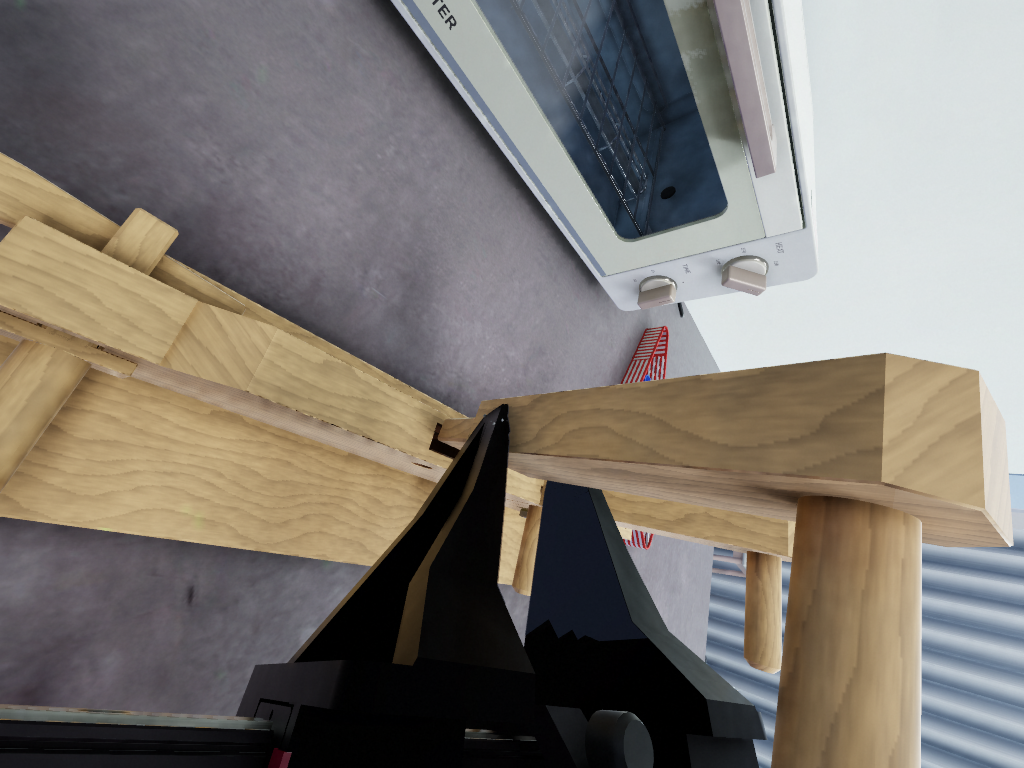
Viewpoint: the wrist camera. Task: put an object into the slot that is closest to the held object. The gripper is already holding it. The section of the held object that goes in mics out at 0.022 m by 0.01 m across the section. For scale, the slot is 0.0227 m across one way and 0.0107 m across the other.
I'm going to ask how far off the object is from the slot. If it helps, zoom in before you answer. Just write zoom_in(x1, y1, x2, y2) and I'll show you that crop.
zoom_in(330, 310, 630, 610)
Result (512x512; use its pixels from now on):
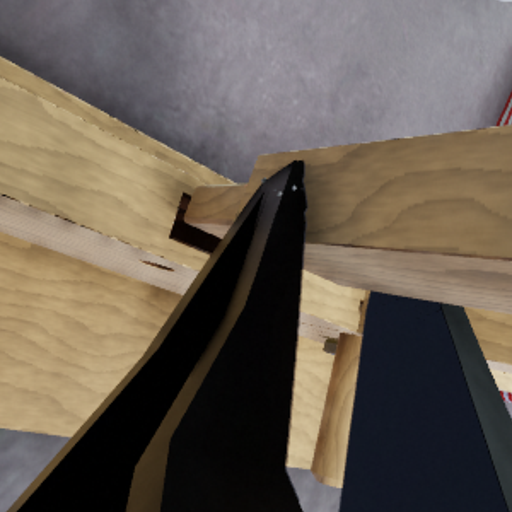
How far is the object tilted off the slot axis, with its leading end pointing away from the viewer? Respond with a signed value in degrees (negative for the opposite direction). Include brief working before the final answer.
If it were straight, the object would be seen about 43° from end-on
It's seen about 26° from end-on
Its rear end leans 43 - 26 = 17° toward the viewer, so its leading end points away from the viewer
Answer: 17
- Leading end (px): (224, 219)
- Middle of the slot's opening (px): (209, 229)
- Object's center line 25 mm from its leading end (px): (274, 220)
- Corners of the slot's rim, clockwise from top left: (184, 194), (244, 223), (233, 263), (170, 236)
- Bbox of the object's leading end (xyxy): [180, 183, 265, 252]
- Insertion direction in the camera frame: [-0.77, 0.05, 0.64]
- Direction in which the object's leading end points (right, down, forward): [-0.55, 0.09, 0.83]
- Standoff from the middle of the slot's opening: 5.8 mm
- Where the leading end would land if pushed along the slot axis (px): (209, 218)
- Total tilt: 17°
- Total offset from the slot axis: 3.1 mm
